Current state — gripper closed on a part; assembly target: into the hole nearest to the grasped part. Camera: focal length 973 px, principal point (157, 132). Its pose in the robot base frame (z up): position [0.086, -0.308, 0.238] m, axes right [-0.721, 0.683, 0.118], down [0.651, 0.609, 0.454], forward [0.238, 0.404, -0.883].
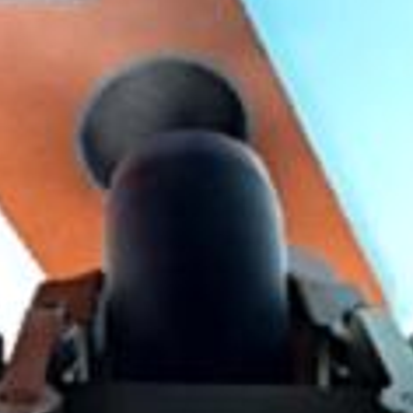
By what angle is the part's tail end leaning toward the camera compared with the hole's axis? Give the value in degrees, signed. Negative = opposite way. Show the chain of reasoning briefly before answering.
Leading end at (190, 188)
50 mm back along its center line: (196, 341)
If it were straight, that would be at (225, 307)
The difference has a component of 27.9 px away from the camera
At about 3.68 px/mm, that's 27.9 / 3.68 = 7.6 mm
Its tail end leans asin(7.6 / 50) = 9° that way, so its leading end points toward the camera
Answer: -9
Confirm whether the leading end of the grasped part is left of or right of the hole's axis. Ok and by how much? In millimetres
Right, 2.7 mm
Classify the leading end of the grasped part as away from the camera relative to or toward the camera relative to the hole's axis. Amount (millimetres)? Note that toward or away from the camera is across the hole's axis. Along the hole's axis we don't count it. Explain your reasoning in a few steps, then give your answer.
Leading end at (190, 188), hole at (165, 136)
Gap along the axis ≈ 11.3 mm
Pushed straight in, it lands at (184, 167)
Its miss has a component of 34.5 px away from the camera
Scale that way ≈ 3.3 px/mm
Offset = 34.5 / 3.3 = 10.5 mm
Answer: Away, 10.5 mm
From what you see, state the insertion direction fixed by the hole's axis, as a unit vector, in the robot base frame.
[0.00, 0.00, -1.00]
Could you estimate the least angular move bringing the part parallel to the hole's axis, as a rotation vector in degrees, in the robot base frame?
[3, -12, 0]
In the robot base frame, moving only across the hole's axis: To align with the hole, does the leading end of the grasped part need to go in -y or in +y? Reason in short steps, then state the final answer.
Move right ≈ -2.7 mm, along [-0.87, 0.49, 0.00]
Move away from the camera ≈ -10.5 mm, along [0.49, 0.87, 0.00]
y: -2.7 × 0.49 + -10.5 × 0.87 = -10.5 mm
Answer: -y
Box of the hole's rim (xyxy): [81, 59, 246, 208]
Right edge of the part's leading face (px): (268, 175)
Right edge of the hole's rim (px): (245, 114)
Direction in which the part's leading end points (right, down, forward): [0.00, -0.61, 0.79]
